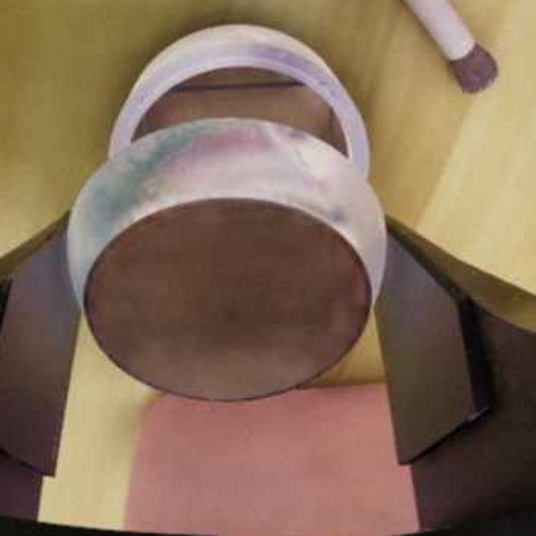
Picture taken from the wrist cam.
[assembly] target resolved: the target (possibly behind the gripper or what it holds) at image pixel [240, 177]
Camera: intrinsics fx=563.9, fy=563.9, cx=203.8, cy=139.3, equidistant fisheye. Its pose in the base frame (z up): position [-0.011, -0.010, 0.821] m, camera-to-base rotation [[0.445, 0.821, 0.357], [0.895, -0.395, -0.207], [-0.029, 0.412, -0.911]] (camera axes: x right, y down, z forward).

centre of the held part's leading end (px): (226, 264)
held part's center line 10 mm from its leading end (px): (227, 294)
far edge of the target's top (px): (242, 274)
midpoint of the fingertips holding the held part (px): (226, 212)
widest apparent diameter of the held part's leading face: 320 px
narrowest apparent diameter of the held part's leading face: 247 px
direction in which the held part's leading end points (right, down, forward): [0.02, -0.47, 0.88]
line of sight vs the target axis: 28 deg
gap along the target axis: 34.1 mm
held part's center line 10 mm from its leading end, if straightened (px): (227, 292)
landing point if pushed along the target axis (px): (226, 192)

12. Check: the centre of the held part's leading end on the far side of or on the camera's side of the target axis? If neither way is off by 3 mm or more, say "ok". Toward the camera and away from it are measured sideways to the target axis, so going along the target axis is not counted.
far side

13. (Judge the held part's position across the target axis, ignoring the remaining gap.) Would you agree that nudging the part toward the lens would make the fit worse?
No

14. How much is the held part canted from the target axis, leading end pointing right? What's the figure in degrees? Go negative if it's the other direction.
0

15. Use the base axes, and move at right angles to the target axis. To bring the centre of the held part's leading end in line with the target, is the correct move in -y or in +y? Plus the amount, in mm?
5.7 mm +y

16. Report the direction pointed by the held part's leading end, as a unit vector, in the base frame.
[-0.06, 0.02, -1.00]

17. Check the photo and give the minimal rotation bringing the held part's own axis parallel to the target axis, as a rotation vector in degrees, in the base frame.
[-1, -3, 0]

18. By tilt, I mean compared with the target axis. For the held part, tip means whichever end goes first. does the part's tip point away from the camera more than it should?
no

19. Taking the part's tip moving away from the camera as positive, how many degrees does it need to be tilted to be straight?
3°
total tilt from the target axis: 3 deg
